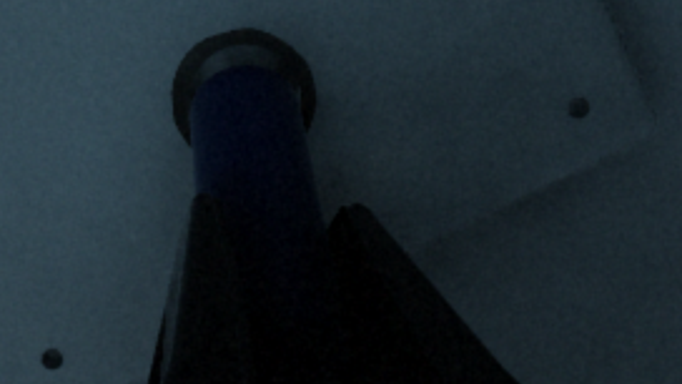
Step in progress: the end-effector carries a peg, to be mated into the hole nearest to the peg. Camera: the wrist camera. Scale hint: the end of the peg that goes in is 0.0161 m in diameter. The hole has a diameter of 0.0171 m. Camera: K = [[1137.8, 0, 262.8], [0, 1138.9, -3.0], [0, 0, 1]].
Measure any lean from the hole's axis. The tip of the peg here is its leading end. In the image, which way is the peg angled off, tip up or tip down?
Tip up

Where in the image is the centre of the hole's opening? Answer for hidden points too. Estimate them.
[244, 100]

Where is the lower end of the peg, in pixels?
[244, 110]

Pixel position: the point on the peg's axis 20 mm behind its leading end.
[257, 196]

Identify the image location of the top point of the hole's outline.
[244, 44]

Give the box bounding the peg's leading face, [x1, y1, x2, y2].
[189, 63, 298, 154]

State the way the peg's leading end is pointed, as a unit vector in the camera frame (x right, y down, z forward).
[-0.10, -0.48, 0.87]

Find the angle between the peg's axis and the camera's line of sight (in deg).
35

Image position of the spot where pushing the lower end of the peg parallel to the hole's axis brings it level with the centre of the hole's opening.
[243, 100]

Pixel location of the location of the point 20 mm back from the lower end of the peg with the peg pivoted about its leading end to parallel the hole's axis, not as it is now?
[247, 146]
